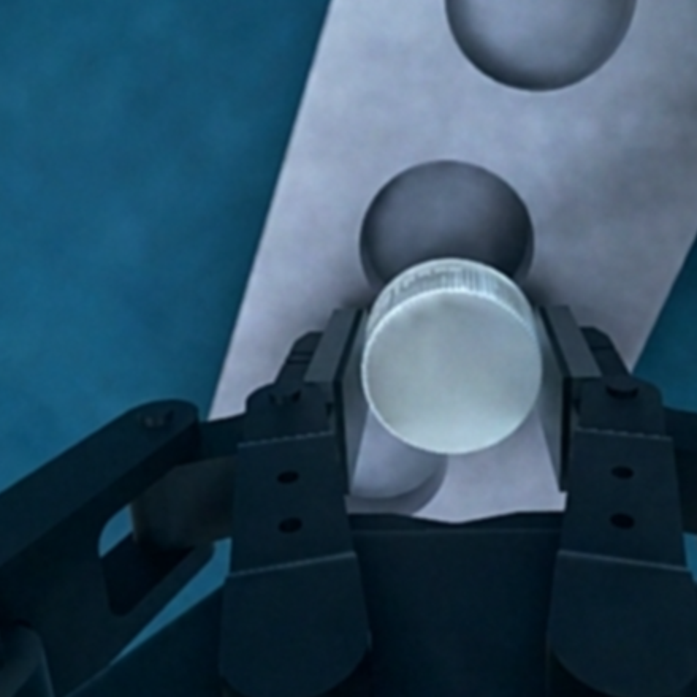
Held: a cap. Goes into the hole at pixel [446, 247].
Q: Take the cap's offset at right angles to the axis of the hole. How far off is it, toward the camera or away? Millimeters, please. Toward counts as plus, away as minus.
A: -19.5 mm
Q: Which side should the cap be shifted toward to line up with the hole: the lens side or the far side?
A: the lens side
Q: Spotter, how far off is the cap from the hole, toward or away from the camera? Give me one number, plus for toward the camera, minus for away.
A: -19.5 mm
